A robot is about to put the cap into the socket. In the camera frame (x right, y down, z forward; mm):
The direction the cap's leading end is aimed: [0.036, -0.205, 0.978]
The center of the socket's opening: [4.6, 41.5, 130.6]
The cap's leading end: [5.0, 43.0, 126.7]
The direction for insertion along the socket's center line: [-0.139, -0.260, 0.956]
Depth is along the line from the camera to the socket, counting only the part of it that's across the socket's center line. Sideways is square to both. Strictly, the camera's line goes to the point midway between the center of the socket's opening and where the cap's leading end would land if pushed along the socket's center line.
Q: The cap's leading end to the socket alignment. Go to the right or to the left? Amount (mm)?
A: 0.3 mm right
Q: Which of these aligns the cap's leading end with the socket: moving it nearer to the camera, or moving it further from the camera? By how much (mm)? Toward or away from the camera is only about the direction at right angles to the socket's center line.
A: 0.3 mm nearer
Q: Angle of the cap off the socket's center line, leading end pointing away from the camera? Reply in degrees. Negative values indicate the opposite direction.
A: +6.0
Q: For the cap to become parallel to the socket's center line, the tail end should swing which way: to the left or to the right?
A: right
